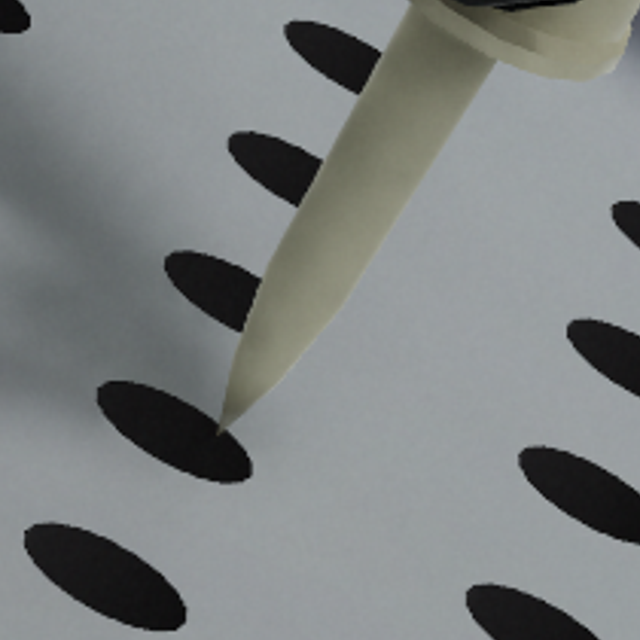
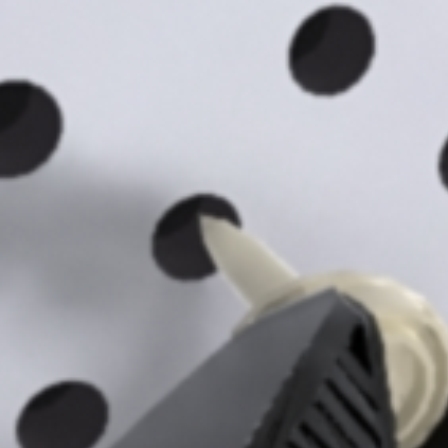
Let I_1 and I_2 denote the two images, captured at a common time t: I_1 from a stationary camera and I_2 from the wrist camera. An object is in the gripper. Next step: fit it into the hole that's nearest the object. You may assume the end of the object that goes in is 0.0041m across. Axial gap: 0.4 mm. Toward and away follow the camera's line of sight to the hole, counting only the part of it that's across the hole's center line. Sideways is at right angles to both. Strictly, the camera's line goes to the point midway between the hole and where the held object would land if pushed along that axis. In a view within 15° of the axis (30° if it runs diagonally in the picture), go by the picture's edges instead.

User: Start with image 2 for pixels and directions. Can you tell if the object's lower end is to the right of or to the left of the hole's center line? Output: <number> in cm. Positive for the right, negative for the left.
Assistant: 0.2
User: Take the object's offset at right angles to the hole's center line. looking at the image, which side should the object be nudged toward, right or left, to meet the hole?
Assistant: left
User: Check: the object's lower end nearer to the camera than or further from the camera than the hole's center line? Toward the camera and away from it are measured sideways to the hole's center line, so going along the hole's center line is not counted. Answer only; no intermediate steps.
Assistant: Nearer
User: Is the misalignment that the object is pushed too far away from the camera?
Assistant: No
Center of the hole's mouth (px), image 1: (174, 432)
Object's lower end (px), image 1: (216, 436)
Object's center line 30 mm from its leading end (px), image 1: (464, 13)
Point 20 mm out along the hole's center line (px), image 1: (335, 147)
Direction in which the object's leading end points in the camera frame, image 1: [-0.47, 0.80, 0.38]
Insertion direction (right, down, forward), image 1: [-0.46, 0.81, 0.37]
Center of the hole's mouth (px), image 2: (196, 237)
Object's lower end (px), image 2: (199, 214)
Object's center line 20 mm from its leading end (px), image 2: (280, 299)
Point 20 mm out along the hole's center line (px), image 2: (274, 325)
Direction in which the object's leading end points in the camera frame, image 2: [-0.47, -0.37, 0.80]
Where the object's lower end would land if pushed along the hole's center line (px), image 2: (197, 213)
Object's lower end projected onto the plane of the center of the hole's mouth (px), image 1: (213, 441)
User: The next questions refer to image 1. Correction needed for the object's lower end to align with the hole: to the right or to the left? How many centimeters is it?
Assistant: Left, 0.2 cm
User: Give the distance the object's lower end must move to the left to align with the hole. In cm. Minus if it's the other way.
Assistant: 0.2
